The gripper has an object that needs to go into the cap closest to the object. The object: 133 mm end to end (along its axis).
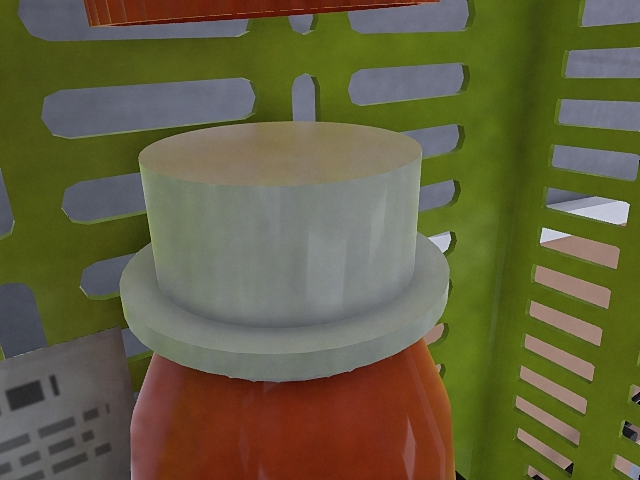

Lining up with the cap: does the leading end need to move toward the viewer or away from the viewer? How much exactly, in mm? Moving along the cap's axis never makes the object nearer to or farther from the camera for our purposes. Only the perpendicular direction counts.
Can't tell exactly from this view: somewhere between 17.0 mm toward and 13.0 mm away. I'd look again from closer, or from another side.

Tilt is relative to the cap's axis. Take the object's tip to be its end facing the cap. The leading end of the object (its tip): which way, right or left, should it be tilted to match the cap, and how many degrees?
Left, 3.1°

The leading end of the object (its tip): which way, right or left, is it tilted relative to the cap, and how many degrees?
Right, 3.1°
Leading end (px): (282, 145)
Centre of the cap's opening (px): (268, 15)
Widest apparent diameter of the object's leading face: 284 px
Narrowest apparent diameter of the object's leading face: 64 px
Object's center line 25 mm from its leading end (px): (289, 318)
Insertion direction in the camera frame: [-0.07, -0.91, -0.40]
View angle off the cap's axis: 89.2°
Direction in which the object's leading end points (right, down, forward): [-0.01, -0.92, -0.39]
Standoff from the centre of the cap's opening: 14.9 mm
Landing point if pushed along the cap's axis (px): (269, 14)
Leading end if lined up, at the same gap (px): (280, 140)
